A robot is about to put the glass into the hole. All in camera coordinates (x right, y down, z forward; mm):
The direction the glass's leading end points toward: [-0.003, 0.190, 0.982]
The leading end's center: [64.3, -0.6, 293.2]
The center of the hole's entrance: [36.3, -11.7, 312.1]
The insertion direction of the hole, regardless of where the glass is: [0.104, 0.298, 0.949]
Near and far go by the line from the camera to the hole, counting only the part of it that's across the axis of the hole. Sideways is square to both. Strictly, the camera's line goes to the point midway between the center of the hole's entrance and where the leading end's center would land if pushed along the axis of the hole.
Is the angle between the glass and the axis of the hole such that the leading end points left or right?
Left

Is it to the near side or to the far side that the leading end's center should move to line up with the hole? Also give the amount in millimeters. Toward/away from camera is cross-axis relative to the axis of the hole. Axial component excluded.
Far side, 10.0 mm

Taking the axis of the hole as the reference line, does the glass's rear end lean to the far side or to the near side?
Near side

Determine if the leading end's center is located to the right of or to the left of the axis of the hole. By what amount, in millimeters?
Right, 32.1 mm
